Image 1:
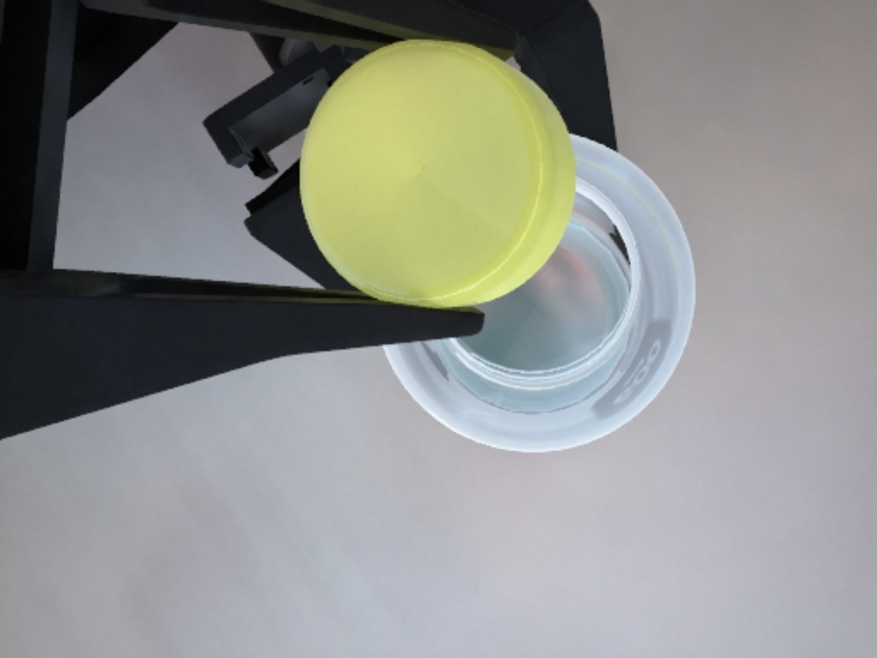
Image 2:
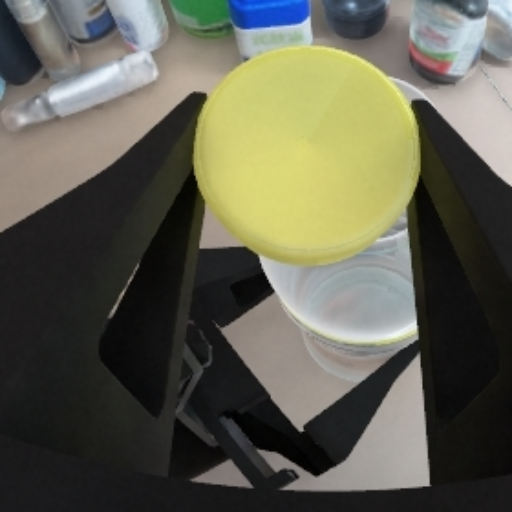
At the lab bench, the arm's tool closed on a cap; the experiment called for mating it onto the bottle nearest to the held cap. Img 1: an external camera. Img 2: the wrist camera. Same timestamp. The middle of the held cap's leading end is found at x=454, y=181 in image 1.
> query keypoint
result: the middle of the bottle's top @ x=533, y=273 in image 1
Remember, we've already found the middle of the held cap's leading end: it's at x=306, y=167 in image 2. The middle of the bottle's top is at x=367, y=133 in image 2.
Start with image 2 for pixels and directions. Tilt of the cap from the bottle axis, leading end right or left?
Left

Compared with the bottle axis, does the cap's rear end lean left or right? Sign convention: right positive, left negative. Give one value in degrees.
5

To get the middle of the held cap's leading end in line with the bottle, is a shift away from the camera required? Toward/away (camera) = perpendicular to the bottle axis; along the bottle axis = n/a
Yes

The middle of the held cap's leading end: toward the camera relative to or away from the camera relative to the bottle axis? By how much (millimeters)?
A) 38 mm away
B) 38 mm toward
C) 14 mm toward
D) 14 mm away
C

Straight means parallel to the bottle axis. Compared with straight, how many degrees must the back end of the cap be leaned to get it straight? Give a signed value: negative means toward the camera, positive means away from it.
+14°

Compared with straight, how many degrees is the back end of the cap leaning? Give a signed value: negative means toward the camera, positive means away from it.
-14°
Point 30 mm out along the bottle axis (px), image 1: x=532, y=258
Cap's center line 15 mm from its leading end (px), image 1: x=424, y=174
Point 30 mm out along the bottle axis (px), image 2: x=365, y=54
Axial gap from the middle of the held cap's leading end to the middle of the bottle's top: 11 mm
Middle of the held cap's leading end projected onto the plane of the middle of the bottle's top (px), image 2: x=311, y=190
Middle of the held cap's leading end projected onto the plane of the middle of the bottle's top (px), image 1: x=458, y=191
